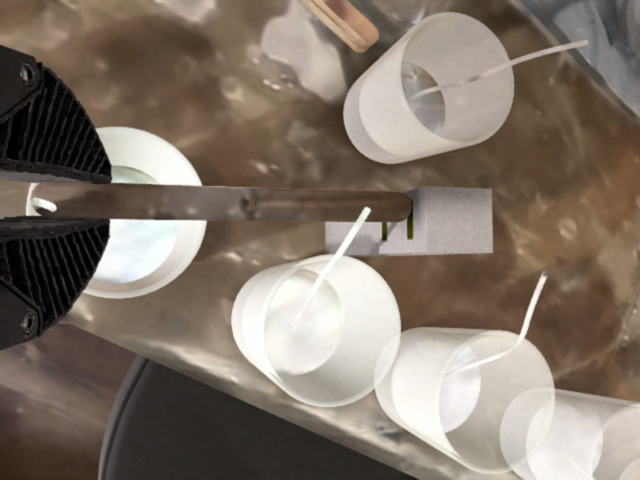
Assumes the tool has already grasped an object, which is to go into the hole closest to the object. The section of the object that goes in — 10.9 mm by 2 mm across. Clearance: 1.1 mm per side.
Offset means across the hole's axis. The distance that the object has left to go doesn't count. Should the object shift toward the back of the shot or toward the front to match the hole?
Toward the back

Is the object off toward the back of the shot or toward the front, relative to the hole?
Toward the front

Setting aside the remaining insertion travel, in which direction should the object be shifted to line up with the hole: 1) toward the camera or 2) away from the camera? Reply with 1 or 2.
2

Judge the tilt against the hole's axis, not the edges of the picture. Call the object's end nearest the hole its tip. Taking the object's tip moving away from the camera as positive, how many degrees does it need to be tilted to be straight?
-2°

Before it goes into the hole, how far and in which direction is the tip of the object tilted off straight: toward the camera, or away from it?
2° away from the camera

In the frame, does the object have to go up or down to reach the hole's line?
It has to go down in the frame.

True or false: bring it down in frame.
True

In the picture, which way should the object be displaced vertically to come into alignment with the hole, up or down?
Down

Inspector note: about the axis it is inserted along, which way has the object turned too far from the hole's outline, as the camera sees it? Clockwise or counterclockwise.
clockwise

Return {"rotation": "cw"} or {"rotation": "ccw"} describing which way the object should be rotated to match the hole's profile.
{"rotation": "ccw"}

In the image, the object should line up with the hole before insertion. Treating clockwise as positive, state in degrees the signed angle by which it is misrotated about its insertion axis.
+7°
